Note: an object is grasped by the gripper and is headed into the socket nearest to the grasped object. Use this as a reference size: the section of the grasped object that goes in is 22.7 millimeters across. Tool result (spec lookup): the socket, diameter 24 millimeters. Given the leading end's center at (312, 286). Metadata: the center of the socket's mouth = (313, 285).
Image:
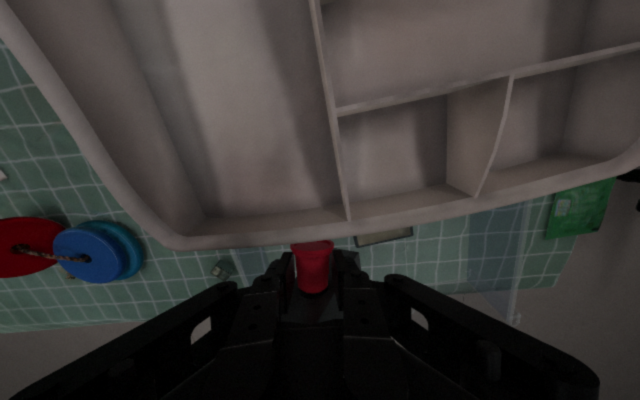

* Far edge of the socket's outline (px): (311, 274)
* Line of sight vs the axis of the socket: 48°
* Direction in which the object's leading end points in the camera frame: [0.01, 1.00, 0.08]
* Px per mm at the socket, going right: 1.4
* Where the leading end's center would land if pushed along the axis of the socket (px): (314, 292)
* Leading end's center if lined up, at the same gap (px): (312, 279)

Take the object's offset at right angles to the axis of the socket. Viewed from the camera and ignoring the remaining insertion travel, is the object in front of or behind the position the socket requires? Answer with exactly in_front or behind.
in_front

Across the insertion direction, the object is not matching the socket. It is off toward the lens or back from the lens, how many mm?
Toward the lens, 6.8 mm.

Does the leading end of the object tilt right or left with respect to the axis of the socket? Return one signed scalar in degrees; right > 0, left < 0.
-11

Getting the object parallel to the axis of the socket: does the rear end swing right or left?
Left

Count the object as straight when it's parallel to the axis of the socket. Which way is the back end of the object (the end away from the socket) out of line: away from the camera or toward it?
Away from the camera

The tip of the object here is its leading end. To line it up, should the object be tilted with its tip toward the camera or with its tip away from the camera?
Tilt it 13° with its tip away from the camera.
